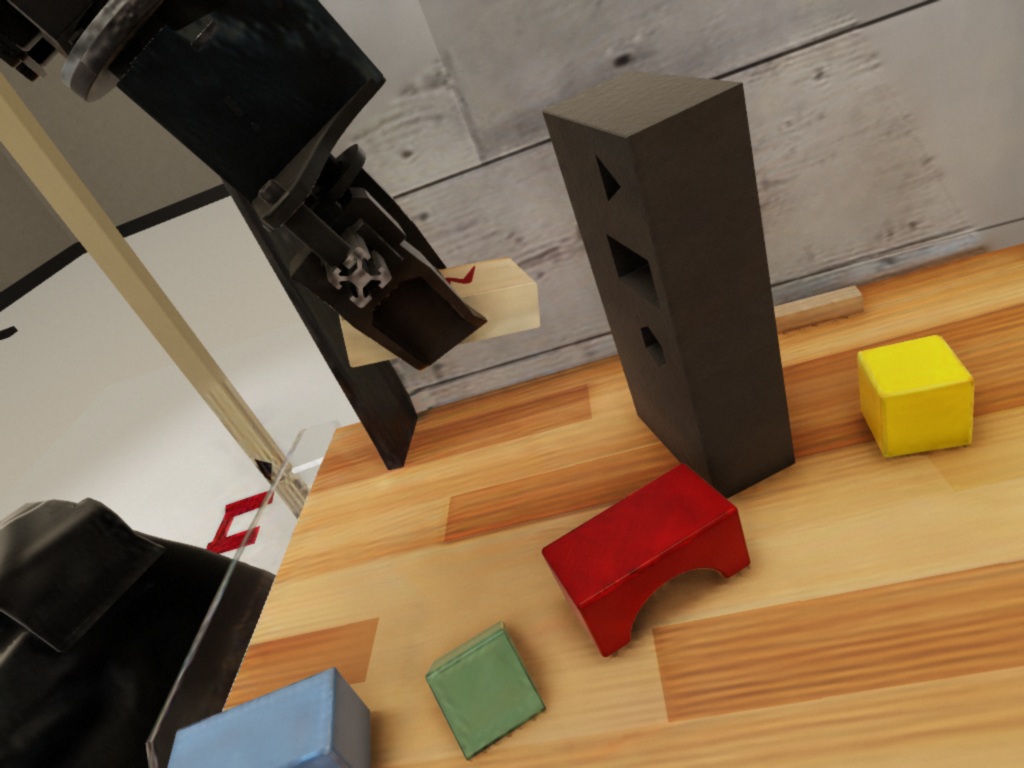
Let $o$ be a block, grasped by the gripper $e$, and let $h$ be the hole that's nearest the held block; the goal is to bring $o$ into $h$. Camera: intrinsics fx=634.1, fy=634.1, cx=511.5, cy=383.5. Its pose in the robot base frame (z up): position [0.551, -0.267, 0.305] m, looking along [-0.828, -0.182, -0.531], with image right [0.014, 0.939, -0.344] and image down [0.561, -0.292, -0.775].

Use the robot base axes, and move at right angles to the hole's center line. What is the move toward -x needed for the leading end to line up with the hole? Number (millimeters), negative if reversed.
-4.7
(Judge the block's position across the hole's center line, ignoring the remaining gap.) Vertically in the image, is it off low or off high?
High
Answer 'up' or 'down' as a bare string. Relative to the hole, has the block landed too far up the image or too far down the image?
up
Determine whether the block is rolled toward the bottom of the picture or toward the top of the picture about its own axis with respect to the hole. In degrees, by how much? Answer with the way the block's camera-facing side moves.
0.8 degrees up
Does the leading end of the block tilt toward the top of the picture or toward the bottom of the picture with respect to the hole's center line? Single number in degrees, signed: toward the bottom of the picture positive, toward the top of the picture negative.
14.6
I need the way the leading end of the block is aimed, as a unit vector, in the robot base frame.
[-0.29, 0.91, -0.29]
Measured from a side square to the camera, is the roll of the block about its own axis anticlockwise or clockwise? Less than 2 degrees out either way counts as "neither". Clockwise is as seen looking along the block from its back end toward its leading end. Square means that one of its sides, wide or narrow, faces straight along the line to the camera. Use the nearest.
clockwise
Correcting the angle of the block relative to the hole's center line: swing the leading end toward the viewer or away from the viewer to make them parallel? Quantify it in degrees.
7.9 degrees toward
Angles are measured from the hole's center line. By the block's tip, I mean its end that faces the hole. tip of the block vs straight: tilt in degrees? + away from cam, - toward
+7.9°
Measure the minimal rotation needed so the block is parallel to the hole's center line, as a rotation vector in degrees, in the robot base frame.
[16, 5, 0]
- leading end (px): (525, 290)
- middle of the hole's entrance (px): (632, 270)
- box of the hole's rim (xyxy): [606, 234, 660, 310]
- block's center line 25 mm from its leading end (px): (451, 303)
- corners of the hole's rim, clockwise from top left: (606, 234), (648, 260), (660, 310), (619, 279)
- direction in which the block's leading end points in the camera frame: [0.95, -0.21, 0.22]
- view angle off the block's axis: 74.4 degrees
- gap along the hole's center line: 35.4 mm
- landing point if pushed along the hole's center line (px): (619, 244)
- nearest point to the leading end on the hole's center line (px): (538, 316)
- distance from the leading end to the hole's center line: 9.7 mm
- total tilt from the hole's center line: 16.6 degrees
